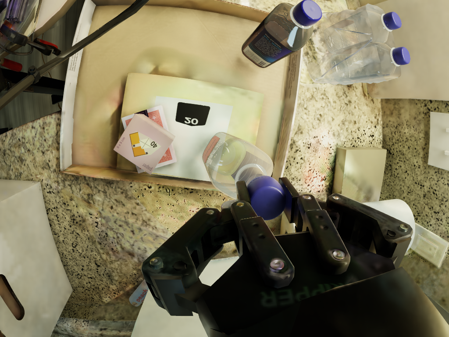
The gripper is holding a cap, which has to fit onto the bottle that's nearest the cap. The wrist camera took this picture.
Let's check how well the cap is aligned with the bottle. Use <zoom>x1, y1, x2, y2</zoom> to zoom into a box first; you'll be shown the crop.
<zoom>200, 130, 300, 230</zoom>
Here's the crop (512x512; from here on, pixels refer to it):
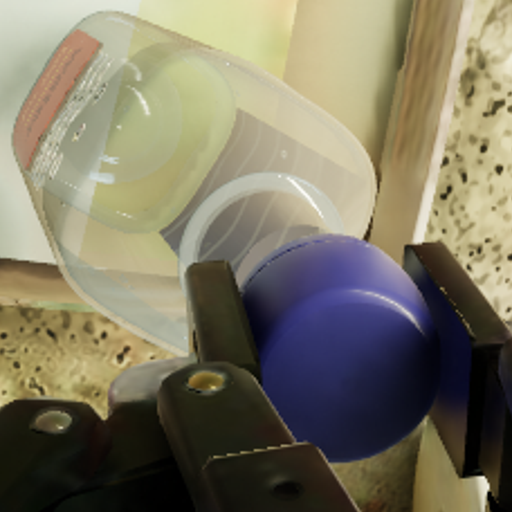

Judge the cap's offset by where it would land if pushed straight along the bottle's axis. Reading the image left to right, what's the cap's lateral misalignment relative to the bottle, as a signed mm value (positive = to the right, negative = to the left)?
-1.6 mm

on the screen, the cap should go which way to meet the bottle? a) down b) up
a

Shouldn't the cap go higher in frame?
No

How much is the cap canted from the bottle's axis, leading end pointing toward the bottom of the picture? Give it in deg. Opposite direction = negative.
-5

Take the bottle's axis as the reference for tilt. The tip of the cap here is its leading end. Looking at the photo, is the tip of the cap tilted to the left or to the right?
To the right.

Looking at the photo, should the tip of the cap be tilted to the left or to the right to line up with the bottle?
To the left.
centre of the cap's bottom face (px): (320, 317)
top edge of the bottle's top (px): (299, 224)
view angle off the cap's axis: 28°
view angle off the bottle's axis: 27°
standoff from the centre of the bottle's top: 16.3 mm
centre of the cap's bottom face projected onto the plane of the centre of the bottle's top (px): (287, 284)
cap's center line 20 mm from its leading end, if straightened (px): (369, 365)
